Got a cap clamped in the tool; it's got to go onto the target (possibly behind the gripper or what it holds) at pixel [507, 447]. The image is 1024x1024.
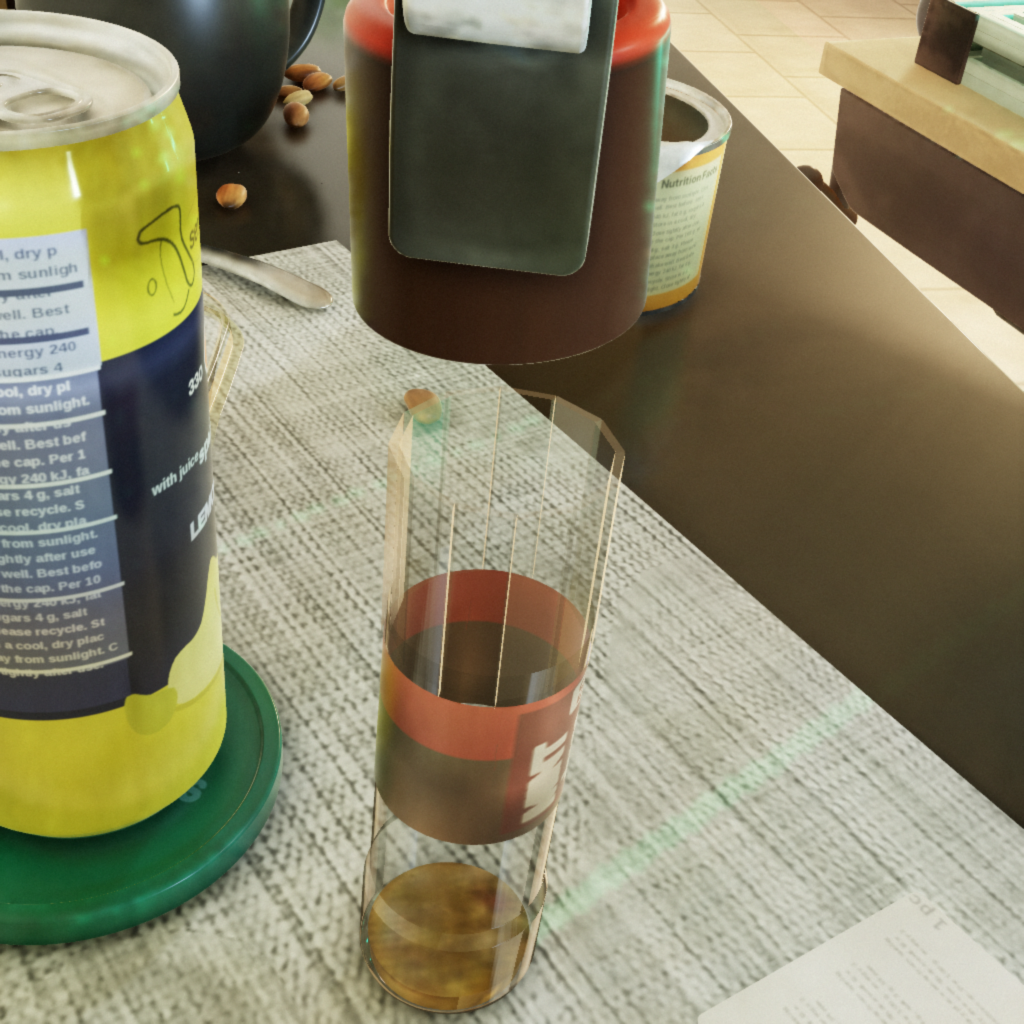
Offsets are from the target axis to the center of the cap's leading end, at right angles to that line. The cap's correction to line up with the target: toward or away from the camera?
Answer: Toward
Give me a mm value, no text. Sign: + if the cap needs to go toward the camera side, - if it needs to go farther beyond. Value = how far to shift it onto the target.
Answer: 4
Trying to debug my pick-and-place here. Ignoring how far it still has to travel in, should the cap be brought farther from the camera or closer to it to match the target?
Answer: Closer
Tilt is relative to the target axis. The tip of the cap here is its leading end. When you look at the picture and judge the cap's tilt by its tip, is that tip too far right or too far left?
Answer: The tip is too far right.
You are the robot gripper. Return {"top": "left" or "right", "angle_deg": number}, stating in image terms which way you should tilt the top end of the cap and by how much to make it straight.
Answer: {"top": "right", "angle_deg": 4.5}
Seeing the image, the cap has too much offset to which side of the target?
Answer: The left
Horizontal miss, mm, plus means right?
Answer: -3 mm
